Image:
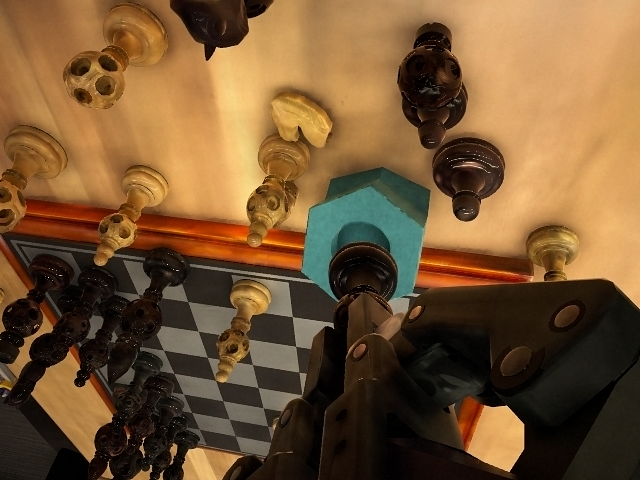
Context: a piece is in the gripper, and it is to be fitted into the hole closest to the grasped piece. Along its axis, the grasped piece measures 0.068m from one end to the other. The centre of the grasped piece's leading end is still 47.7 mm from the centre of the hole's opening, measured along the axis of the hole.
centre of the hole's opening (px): (360, 250)
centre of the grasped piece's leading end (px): (362, 272)
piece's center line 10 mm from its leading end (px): (363, 282)
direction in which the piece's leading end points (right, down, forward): [0.07, -0.34, 0.94]
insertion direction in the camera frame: [0.23, -0.19, 0.95]
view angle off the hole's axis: 15°
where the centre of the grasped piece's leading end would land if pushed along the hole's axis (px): (378, 248)
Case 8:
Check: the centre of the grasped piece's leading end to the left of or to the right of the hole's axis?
right
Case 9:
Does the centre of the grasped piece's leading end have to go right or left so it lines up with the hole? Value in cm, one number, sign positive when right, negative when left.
-0.90
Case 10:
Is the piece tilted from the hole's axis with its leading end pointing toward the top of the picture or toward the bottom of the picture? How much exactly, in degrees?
8° up
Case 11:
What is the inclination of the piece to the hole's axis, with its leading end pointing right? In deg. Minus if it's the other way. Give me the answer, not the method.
-9
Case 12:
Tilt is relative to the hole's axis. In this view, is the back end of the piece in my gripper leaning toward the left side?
No
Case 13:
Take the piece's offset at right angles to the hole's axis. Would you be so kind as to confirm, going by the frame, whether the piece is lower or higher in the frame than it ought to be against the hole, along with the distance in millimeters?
Higher, 1.6 mm
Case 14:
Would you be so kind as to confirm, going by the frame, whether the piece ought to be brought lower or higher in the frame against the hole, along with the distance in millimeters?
Lower, 1.6 mm
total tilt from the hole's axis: 13°
